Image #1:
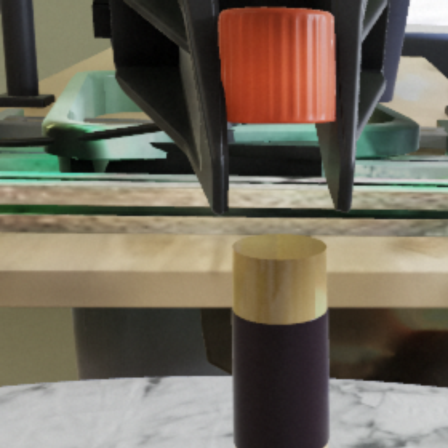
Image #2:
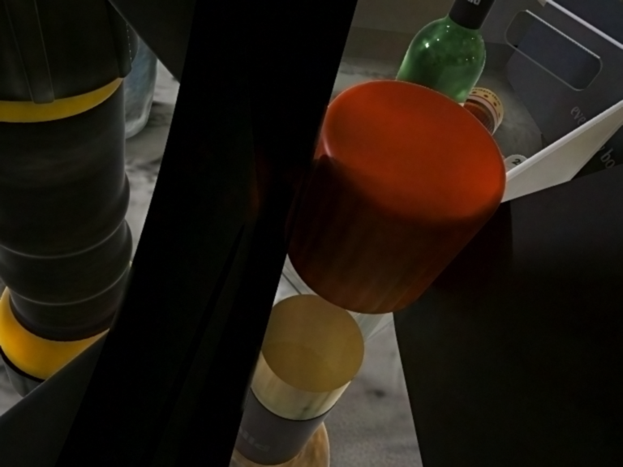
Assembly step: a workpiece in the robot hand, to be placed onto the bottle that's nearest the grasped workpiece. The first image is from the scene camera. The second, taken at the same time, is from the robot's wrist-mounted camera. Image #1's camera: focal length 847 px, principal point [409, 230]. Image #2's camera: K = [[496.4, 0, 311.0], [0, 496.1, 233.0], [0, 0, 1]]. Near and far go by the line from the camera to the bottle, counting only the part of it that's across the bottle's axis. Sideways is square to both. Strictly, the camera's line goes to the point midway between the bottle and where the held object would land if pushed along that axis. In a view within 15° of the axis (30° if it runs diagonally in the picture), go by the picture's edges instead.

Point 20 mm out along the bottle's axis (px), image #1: [279, 155]
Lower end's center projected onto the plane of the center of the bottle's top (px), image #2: [316, 329]
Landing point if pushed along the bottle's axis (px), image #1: [279, 248]

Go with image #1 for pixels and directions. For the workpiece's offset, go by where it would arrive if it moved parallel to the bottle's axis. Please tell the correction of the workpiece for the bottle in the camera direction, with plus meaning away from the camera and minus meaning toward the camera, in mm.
+2.4 mm

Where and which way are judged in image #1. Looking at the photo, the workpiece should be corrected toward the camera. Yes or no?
No
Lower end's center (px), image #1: [279, 120]
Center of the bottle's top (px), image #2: [313, 339]
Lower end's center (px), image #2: [360, 243]
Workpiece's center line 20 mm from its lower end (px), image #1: [276, 21]

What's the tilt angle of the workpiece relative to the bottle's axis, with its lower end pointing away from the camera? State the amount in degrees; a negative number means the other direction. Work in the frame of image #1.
-5

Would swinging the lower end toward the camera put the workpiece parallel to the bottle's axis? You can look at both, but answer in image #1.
No
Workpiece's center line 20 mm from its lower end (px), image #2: [413, 154]
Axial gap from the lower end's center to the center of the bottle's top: 27.7 mm
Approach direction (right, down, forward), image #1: [-0.04, 0.96, 0.26]
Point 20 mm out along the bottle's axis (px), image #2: [342, 282]
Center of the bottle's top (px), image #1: [279, 245]

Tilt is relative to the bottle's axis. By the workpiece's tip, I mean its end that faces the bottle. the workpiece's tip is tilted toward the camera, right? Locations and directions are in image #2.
no
